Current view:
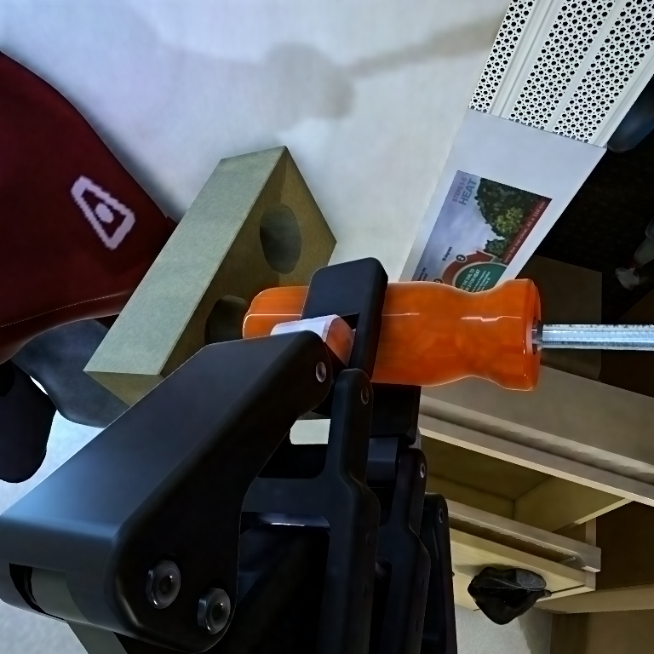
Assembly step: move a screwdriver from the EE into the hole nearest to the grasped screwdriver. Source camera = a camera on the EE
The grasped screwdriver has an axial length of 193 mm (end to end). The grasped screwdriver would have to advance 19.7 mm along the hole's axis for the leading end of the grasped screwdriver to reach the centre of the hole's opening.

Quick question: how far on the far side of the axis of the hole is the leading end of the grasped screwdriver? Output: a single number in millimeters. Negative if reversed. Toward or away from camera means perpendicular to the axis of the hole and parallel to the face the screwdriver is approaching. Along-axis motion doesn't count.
-8.1
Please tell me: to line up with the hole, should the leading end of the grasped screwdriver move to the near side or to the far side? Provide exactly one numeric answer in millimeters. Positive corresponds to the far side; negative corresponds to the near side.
8.1
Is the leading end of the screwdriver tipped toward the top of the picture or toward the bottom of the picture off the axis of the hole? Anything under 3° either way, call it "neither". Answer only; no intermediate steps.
neither
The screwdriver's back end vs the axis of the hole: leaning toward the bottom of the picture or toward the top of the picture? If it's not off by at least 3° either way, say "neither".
neither
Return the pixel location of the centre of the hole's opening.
(233, 336)
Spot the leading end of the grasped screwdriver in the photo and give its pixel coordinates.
(263, 331)
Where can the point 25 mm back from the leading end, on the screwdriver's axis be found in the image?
(327, 332)
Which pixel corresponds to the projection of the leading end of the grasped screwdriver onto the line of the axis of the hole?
(277, 336)
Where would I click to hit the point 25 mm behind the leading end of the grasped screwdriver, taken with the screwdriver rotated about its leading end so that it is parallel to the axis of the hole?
(327, 331)
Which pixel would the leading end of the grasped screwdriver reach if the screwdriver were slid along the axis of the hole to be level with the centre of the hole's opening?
(218, 331)
